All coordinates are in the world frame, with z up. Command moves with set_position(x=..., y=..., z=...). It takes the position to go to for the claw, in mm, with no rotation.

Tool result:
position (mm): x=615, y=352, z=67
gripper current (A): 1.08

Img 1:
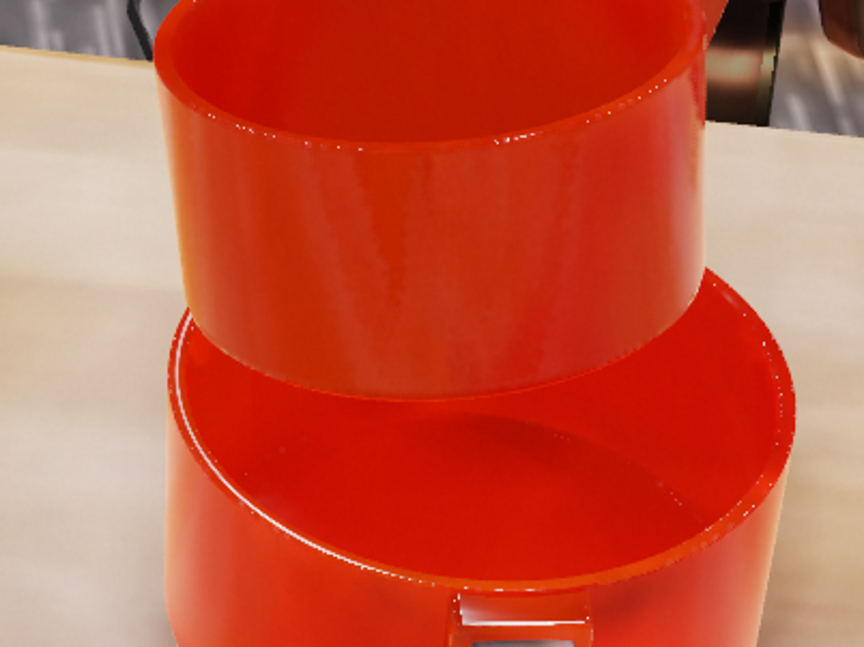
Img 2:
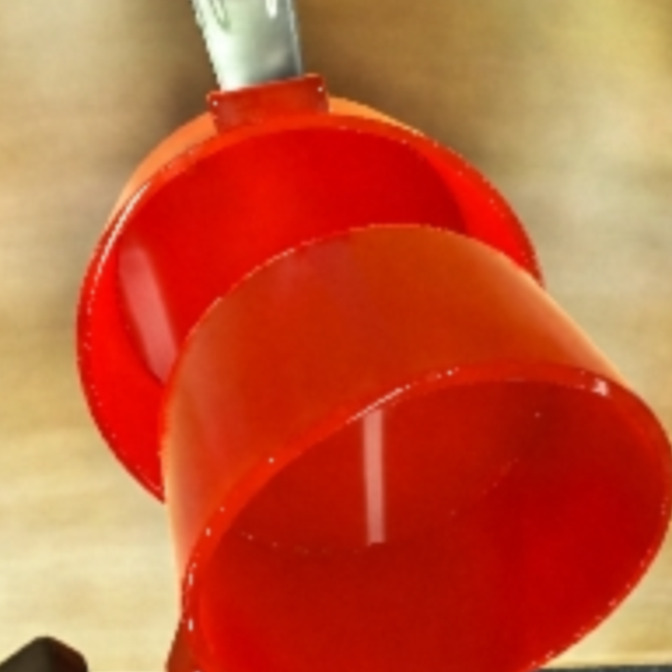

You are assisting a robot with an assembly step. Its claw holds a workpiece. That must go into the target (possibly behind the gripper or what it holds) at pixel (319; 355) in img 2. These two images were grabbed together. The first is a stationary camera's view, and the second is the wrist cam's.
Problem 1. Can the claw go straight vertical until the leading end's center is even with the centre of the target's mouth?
set_position(x=615, y=352, z=56)
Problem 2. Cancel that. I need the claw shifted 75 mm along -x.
set_position(x=540, y=352, z=67)
